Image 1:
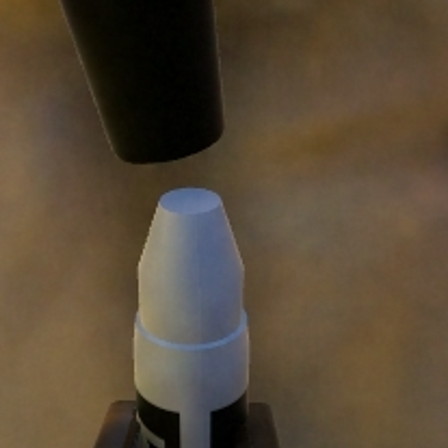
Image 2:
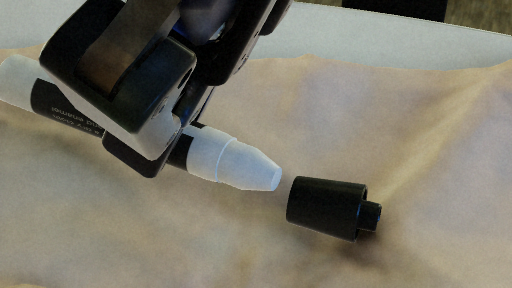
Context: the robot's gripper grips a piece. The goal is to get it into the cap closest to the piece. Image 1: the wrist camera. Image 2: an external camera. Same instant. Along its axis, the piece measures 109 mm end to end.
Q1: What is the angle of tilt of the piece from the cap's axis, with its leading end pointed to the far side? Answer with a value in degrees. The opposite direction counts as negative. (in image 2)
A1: -6
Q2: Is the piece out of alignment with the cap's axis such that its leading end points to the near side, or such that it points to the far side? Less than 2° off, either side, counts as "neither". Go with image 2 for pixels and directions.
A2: near side
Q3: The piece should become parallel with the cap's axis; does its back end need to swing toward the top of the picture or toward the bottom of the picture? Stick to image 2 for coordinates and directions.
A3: down
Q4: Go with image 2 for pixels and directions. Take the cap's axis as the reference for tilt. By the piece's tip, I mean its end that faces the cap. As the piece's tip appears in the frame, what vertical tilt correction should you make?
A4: Tip tilted up
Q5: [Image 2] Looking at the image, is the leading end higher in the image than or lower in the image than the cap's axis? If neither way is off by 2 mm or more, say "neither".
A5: higher
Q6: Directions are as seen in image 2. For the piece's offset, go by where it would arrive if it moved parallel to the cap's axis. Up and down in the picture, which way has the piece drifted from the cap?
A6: Up
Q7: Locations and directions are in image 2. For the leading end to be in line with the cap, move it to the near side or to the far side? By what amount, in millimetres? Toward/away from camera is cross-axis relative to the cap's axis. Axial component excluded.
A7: far side, 8.7 mm
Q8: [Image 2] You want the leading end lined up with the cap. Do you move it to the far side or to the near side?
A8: far side
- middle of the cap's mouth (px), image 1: (168, 139)
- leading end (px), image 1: (190, 200)
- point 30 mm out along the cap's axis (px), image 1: (207, 318)
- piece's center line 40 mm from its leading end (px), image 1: (192, 436)
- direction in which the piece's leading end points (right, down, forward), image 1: [-0.04, -0.84, -0.54]
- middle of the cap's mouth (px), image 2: (292, 199)
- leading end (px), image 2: (276, 179)
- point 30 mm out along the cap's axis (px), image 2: (206, 180)
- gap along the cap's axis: 4.9 mm
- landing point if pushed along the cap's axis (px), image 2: (291, 182)
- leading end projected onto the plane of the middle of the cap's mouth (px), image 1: (182, 165)
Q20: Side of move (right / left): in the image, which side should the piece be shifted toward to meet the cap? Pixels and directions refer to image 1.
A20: Left
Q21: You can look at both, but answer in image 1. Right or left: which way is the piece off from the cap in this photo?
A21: It's off to the right.
